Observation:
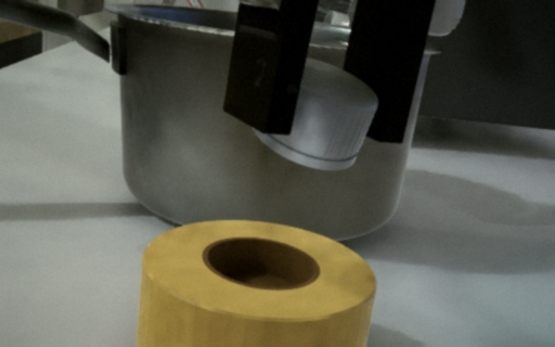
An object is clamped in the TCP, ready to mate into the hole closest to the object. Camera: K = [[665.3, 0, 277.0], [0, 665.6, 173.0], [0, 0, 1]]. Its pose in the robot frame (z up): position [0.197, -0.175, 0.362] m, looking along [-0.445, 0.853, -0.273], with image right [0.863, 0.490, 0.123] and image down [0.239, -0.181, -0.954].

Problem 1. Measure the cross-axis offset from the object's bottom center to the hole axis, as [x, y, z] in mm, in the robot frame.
[-6.6, -1.9, 0.0]

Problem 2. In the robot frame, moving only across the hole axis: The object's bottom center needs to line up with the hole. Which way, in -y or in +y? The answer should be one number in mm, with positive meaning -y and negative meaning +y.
1.9

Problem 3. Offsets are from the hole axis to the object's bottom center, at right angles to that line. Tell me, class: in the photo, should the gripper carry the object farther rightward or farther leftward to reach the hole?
It should carry it farther leftward.

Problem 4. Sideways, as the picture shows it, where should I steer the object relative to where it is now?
Further left

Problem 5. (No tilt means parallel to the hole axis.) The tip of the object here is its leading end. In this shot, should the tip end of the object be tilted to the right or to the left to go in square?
It should be tilted to the right.

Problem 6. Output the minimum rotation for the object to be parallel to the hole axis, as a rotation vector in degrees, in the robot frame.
[-6, -16, 0]

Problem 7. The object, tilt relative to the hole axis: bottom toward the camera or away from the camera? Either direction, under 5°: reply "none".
away

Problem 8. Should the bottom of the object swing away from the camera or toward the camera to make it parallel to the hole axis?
toward

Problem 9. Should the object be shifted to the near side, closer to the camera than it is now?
No

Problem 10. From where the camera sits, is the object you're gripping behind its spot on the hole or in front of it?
In front

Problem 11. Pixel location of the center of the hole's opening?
(261, 261)

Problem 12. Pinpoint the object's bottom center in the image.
(303, 137)

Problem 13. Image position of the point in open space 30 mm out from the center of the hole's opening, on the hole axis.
(274, 153)

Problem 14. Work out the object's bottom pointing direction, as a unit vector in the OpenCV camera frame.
[-0.30, 0.83, 0.47]

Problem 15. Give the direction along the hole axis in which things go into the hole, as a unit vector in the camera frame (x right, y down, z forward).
[-0.12, 0.95, 0.27]

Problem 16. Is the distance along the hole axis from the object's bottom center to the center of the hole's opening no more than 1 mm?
no

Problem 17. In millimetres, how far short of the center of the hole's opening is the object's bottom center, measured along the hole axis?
35.2 mm

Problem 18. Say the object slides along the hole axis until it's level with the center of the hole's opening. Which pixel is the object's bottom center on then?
(285, 266)
